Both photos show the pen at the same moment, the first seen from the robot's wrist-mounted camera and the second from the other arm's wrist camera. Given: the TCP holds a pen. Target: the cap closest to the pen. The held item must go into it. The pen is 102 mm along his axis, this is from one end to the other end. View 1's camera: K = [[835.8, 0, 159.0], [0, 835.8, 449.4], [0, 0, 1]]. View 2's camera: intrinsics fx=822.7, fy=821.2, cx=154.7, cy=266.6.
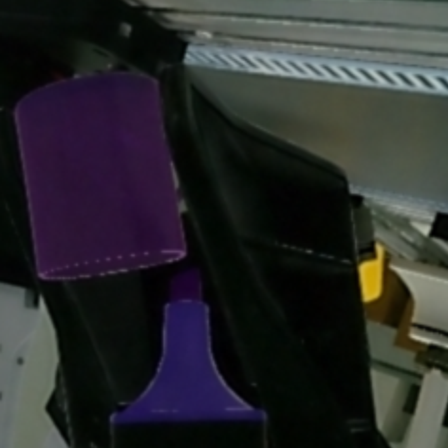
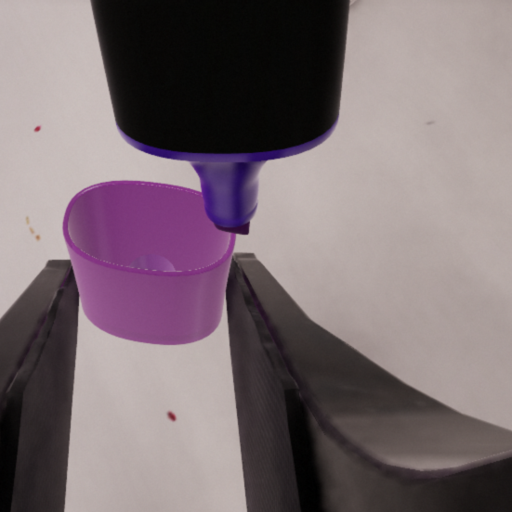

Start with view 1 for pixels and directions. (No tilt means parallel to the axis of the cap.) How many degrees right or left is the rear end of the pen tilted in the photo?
7° left.
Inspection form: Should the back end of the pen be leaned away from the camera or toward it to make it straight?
The back end should be leaned 5° away from the camera.
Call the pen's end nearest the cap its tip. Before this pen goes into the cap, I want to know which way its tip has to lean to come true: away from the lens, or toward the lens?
Toward the lens
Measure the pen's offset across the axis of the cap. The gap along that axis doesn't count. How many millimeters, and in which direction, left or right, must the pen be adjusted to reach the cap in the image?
13 mm, left
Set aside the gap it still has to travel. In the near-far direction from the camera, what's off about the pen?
It's too near the camera.
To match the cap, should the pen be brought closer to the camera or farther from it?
Farther
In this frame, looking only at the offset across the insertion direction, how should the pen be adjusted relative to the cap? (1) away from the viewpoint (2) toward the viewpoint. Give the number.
1
